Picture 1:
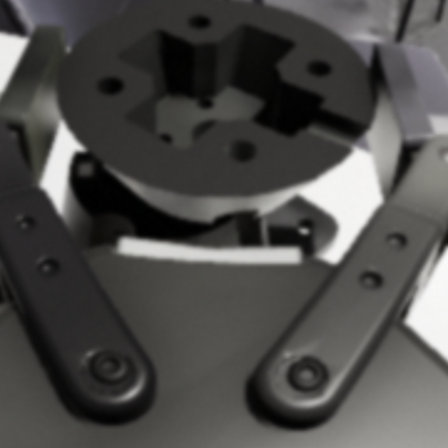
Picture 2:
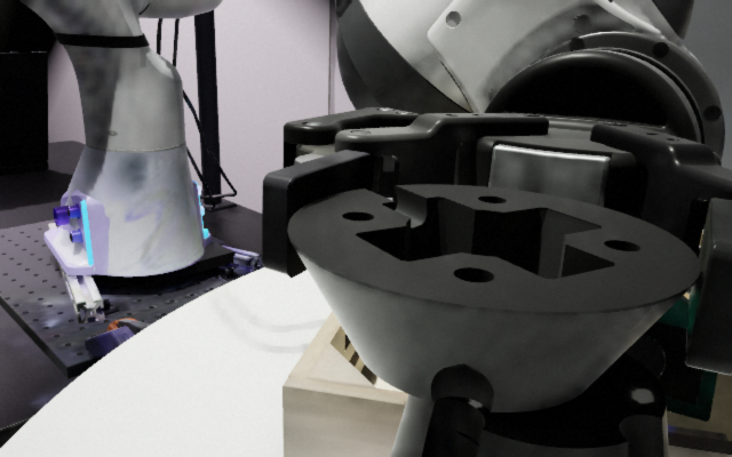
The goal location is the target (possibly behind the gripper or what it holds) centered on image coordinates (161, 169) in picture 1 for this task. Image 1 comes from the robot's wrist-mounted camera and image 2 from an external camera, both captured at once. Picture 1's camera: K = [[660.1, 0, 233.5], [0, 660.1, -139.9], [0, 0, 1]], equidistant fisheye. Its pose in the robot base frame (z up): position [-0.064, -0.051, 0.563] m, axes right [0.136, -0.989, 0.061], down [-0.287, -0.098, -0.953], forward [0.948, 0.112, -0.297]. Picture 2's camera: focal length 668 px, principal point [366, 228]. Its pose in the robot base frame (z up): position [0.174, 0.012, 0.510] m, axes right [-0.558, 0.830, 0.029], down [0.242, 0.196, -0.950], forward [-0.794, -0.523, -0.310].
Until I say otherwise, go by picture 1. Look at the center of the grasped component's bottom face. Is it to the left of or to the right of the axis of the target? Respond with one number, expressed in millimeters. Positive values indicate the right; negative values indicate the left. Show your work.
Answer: Leading end at [213, 153], target at [161, 169]
Gap along the axis ≈ 4.1 mm
Pushed straight on, it lands at [212, 165]
Its miss has a component of 50.7 px to the right
Scale that way ≈ 3.95 px/mm
Offset = 50.7 / 3.95 = 12.8 mm
=> 12.8
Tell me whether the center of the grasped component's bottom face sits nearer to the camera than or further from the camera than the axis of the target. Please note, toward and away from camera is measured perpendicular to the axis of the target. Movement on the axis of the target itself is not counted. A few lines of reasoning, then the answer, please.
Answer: Picture 1: leading end at [213, 153], target at [161, 169]
Picture 2: leading end at [472, 347], target at [537, 374]
Let g be the gap along the axis, d the offset away from picture 1's camera, and s the offset to the right in picture 1
s ≈ 12.9 mm
In picture 1 it looks 4.2 mm out along the axis: 0.72 g + 0.7 d - 0.04 s = 4.2
In picture 2 it looks 3.2 mm out along the axis: 0.88 g - 0.48 d + 0.06 s = 3.2
Solving: g = 4.1 mm, d = 2.5 mm
=> further
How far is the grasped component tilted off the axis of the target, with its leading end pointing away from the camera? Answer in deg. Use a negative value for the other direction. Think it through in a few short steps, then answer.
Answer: Leading end at [213, 153]
20 mm back along its center line: [216, 93]
If it were straight, that would be at [217, 92]
The difference has a component of 1.1 px nearer to the camera
At about 2.54 px/mm, that's 1.1 / 2.54 = 0.4 mm
Its back end leans asin(0.4 / 20) = 1° that way, so its leading end points further from the camera
=> 1
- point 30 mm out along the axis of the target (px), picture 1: [162, 76]
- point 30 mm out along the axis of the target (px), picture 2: [555, 231]
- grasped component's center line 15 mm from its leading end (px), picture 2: [479, 277]
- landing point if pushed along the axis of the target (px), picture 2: [471, 365]
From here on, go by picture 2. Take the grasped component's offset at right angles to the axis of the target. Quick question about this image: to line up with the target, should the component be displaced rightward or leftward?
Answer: It should be displaced rightward.
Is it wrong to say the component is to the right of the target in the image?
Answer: Yes
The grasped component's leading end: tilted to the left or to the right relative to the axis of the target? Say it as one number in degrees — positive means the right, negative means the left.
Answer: -1
